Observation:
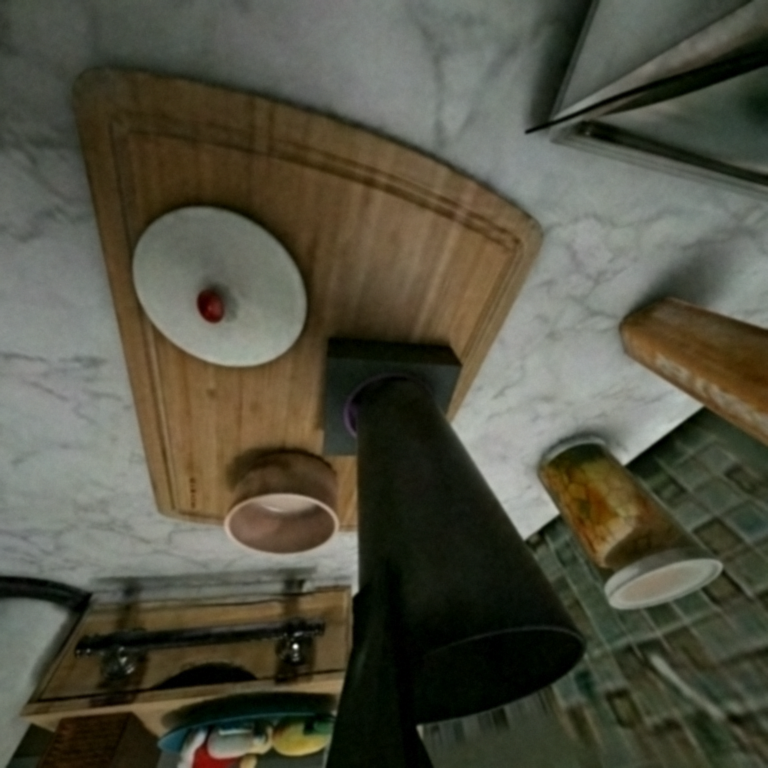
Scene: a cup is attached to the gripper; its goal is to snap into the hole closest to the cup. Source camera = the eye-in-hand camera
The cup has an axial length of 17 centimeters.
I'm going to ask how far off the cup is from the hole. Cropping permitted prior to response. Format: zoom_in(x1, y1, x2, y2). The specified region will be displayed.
zoom_in(170, 280, 640, 750)
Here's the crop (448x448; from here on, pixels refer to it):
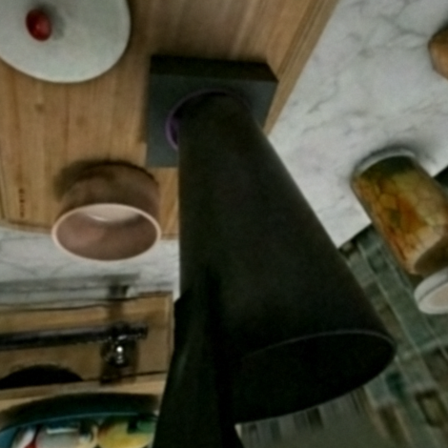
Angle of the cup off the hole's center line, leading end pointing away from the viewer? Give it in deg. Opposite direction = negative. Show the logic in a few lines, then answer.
Leading end at (215, 129)
50 mm back along its center line: (227, 169)
If it were straight, that would be at (225, 172)
The difference has a component of 2.6 px toward the viewer
At about 0.89 px/mm, that's 2.6 / 0.89 = 2.9 mm
Its back end leans asin(2.9 / 50) = 3° that way, so its leading end points away from the viewer
Answer: 3
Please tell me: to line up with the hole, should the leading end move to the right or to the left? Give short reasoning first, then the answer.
Leading end at (215, 129), hole at (209, 127)
Gap along the axis ≈ 4.2 mm
Pushed straight in, it lands at (215, 126)
Its miss has a component of 5.6 px to the right
Scale that way ≈ 1.1 px/mm
Offset = 5.6 / 1.1 = 5.1 mm
Answer: left
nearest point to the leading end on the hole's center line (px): (210, 130)
